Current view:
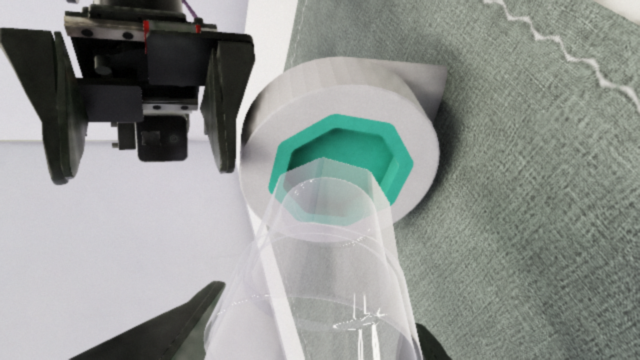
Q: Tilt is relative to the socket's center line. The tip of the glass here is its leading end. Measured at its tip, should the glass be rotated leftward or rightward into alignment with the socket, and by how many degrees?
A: Leftward, 12°

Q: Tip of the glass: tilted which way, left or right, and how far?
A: 12° to the right

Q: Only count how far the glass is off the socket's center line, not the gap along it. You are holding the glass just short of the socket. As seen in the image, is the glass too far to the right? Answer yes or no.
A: No

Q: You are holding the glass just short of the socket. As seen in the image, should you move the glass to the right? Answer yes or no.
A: Yes

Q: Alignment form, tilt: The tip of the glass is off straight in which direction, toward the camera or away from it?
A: The tip is off straight by 5° away from the camera.

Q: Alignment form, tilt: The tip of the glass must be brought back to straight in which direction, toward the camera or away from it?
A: The tip must be brought back 5° toward the camera.

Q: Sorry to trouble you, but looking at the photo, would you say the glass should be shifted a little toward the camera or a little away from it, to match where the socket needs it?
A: away

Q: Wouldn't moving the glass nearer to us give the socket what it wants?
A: No

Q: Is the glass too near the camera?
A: Yes
